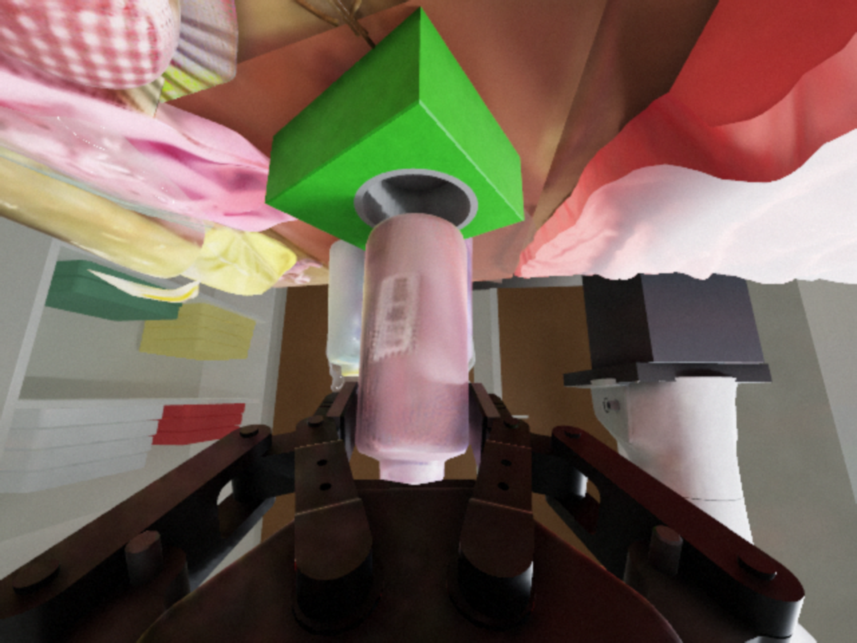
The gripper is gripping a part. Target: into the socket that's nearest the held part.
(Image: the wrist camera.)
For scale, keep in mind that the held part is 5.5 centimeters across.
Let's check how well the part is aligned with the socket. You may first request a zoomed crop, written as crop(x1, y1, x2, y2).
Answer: crop(110, 40, 620, 550)
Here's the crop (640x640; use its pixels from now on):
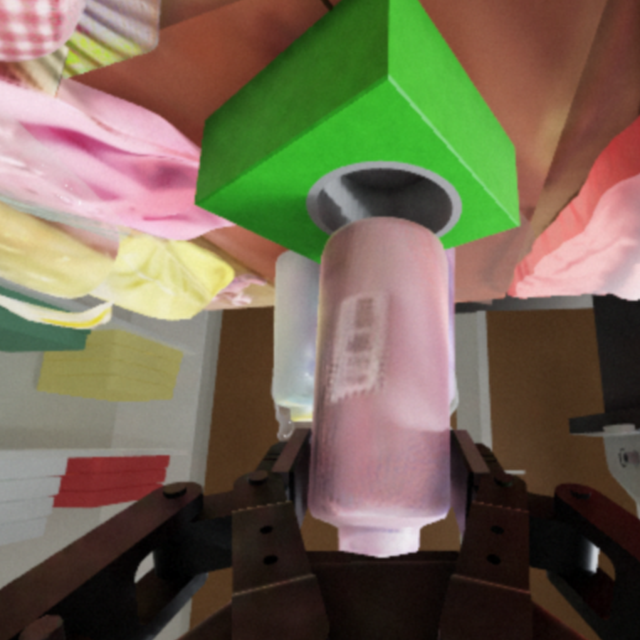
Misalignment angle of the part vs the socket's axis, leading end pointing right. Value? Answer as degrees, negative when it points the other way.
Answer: 0
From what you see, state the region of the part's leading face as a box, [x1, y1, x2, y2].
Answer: [324, 213, 444, 288]
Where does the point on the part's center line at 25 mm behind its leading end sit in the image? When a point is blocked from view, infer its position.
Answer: (383, 304)
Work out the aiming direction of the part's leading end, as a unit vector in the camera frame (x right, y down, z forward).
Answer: [0.00, -0.92, 0.40]
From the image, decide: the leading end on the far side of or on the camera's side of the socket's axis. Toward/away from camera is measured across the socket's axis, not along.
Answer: Far side
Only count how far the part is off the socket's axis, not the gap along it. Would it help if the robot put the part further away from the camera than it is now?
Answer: No
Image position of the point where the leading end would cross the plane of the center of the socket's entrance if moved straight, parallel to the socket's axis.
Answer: (385, 229)
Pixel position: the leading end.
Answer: (384, 256)
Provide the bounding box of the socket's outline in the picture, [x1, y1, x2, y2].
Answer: [315, 168, 452, 245]
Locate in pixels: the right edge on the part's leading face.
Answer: (444, 257)
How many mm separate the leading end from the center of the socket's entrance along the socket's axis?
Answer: 13 mm
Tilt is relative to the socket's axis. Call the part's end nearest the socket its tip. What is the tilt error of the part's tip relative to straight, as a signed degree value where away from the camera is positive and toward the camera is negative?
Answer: +11°
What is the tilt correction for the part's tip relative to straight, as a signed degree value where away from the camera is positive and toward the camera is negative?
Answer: -11°
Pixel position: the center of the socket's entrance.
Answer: (384, 213)
